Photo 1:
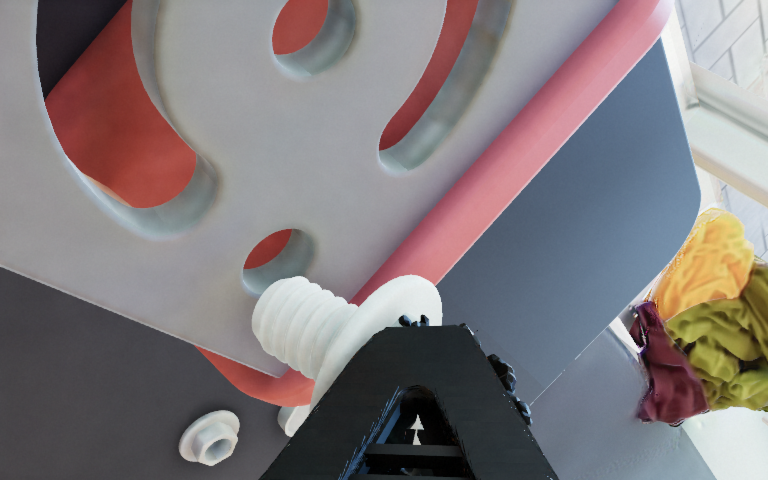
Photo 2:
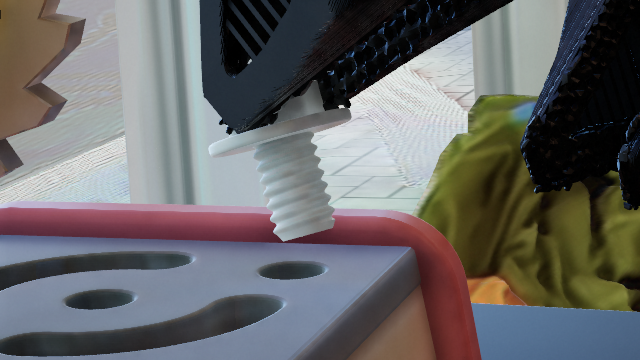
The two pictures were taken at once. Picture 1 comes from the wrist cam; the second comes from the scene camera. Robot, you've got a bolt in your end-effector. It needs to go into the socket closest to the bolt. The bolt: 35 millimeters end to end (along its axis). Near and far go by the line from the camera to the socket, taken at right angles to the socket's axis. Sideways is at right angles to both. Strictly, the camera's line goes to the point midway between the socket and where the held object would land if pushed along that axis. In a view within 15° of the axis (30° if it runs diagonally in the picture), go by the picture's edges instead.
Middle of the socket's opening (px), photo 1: [279, 263]
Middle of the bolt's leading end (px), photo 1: [276, 308]
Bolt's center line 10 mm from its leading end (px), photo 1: [317, 332]
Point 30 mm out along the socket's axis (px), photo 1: [365, 361]
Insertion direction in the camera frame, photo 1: [-0.57, -0.54, 0.62]
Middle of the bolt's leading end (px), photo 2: [308, 234]
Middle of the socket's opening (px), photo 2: [292, 270]
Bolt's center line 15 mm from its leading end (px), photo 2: [291, 172]
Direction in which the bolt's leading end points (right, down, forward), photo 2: [0.26, 0.96, -0.03]
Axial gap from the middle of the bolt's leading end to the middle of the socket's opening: 9 mm
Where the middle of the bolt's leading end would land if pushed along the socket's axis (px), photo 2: [310, 274]
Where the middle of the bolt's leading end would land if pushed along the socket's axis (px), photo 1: [252, 279]

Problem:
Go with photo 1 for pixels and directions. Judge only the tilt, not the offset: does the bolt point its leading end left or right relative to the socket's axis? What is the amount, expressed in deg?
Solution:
17.1° left

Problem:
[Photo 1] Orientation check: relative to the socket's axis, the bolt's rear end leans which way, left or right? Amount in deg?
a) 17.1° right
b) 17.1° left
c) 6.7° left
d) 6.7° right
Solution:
a

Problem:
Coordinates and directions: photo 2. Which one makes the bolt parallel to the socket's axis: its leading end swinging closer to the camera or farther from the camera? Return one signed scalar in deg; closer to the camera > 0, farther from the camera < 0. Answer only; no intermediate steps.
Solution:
-13.7

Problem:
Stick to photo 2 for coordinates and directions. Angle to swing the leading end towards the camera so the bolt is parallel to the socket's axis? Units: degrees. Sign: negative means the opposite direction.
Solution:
-13.7

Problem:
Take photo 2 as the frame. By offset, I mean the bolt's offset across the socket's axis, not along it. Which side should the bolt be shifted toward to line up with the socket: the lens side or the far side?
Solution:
the far side

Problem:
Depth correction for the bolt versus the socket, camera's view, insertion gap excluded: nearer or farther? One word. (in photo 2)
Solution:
farther
